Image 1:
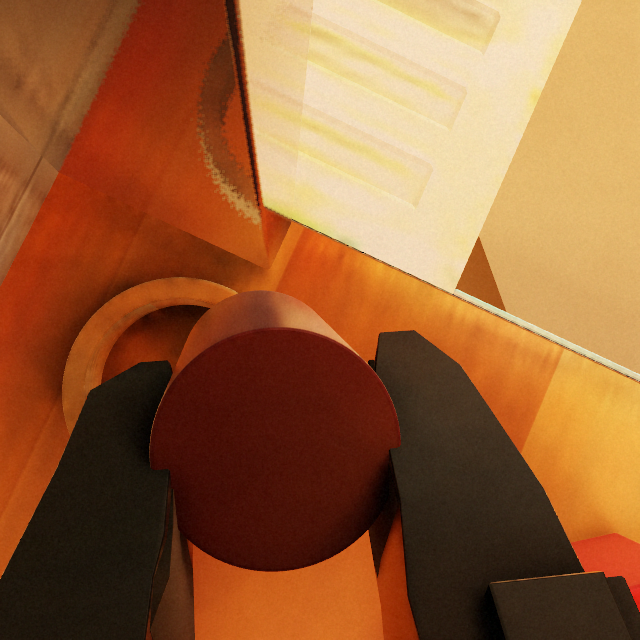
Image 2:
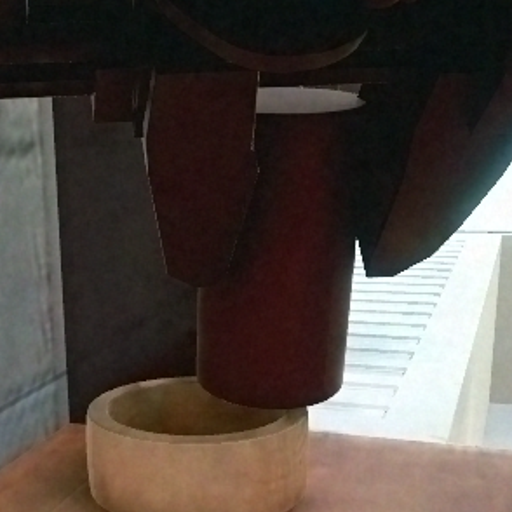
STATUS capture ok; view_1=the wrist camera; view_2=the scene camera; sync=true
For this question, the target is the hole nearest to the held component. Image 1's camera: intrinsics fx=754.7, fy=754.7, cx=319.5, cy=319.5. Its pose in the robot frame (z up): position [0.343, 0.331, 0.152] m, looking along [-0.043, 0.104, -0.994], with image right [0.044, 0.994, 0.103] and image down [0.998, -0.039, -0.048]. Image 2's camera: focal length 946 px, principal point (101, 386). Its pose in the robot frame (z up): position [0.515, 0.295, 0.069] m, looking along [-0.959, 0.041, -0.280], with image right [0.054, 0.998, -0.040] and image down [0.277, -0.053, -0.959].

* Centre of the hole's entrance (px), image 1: (179, 391)
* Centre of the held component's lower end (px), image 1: (260, 368)
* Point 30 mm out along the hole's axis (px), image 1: (161, 401)
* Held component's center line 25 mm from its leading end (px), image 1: (267, 399)
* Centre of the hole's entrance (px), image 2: (196, 405)
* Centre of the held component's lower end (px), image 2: (268, 378)
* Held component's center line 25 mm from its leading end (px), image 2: (275, 249)
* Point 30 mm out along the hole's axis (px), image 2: (194, 243)
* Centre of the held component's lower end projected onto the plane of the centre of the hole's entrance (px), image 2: (268, 395)
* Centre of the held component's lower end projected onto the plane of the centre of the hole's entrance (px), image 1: (260, 367)

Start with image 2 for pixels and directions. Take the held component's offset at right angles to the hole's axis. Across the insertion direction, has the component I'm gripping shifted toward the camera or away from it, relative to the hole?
It has shifted away from the camera.

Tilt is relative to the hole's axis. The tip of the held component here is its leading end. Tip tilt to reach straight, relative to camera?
9° toward the camera.

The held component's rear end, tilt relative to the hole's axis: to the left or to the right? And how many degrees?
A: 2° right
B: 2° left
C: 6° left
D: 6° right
A

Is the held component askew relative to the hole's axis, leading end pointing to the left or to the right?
Left

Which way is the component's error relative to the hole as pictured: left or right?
Right

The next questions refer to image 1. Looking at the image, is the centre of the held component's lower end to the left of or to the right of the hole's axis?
Right

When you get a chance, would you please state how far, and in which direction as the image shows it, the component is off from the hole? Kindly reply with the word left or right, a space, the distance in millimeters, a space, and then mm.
right 14.2 mm
